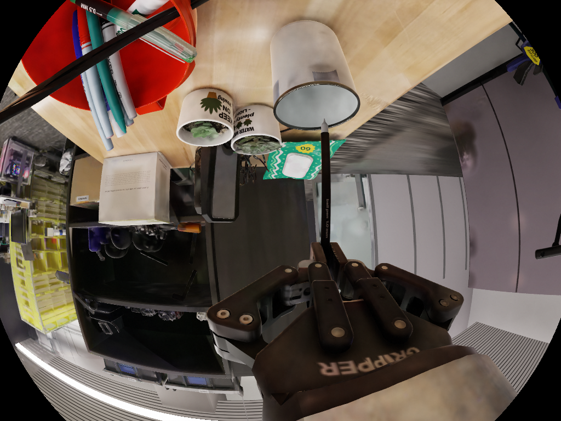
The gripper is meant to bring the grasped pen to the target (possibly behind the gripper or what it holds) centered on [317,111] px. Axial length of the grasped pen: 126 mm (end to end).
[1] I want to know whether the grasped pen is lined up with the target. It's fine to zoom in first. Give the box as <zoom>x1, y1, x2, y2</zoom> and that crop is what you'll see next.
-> <zoom>240, 20, 400, 180</zoom>
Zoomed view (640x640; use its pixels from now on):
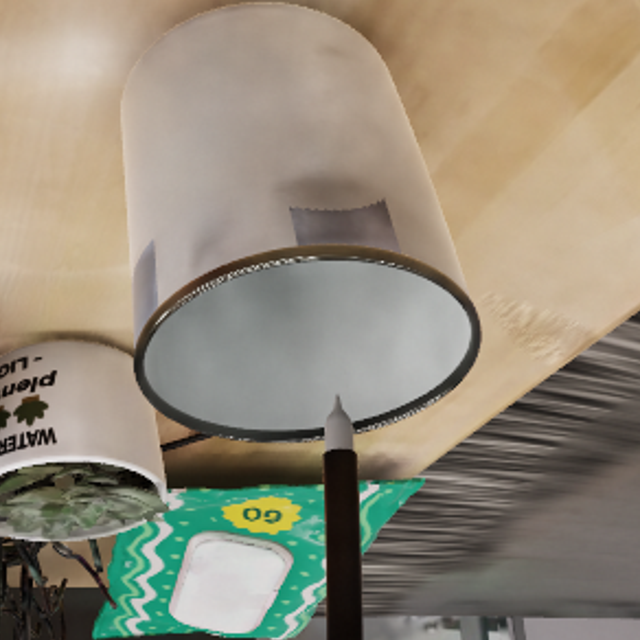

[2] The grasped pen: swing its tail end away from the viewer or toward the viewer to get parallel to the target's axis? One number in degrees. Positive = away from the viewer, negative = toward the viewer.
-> -1

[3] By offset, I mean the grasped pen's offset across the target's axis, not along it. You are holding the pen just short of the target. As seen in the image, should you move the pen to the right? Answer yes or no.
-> No

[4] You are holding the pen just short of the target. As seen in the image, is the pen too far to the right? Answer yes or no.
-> Yes

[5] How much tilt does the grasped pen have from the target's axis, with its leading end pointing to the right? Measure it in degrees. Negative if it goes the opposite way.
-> 6

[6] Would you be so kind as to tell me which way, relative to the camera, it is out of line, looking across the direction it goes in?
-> Away from the camera

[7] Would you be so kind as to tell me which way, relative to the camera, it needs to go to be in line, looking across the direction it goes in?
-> Toward the camera

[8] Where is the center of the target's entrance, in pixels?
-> (310, 365)

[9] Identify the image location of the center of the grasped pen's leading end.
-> (337, 394)

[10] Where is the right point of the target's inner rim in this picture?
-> (474, 346)

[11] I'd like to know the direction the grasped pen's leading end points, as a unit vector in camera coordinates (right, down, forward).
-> [0.02, -1.00, 0.05]

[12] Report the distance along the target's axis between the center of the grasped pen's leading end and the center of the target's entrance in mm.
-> 4 mm

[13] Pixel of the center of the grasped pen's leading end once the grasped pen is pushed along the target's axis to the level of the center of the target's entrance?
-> (334, 380)
